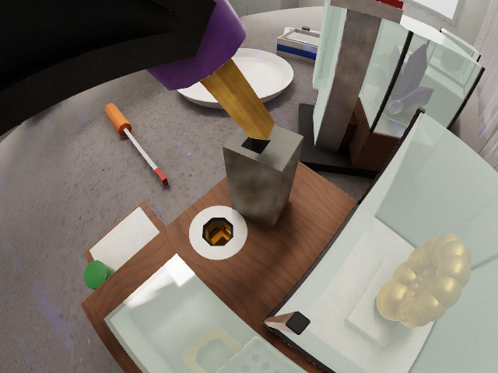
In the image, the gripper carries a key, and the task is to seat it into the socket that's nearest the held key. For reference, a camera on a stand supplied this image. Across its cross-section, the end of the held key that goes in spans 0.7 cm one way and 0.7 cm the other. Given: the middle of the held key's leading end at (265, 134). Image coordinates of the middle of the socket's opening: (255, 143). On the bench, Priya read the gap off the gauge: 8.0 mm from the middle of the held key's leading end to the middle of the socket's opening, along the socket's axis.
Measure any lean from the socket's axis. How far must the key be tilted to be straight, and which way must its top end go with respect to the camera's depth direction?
12 degrees, top end away from the camera

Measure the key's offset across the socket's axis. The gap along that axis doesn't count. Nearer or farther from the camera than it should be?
nearer

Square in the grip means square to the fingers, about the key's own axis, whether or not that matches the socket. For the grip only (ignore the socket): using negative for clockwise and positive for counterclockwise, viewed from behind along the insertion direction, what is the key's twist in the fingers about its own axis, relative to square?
30°

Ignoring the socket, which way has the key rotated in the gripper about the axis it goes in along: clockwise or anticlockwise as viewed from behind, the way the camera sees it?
anticlockwise

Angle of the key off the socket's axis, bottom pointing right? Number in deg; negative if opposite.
25

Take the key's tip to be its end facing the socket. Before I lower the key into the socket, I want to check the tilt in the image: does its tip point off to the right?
Yes

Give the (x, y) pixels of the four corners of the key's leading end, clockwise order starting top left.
(260, 126), (275, 127), (269, 142), (254, 140)

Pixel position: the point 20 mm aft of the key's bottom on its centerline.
(235, 94)

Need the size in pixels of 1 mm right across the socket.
2.7

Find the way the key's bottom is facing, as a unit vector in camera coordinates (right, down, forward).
[0.45, 0.36, 0.82]

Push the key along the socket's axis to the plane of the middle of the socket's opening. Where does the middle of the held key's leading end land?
(264, 150)

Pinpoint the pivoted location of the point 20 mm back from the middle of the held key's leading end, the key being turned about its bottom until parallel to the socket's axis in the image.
(267, 81)
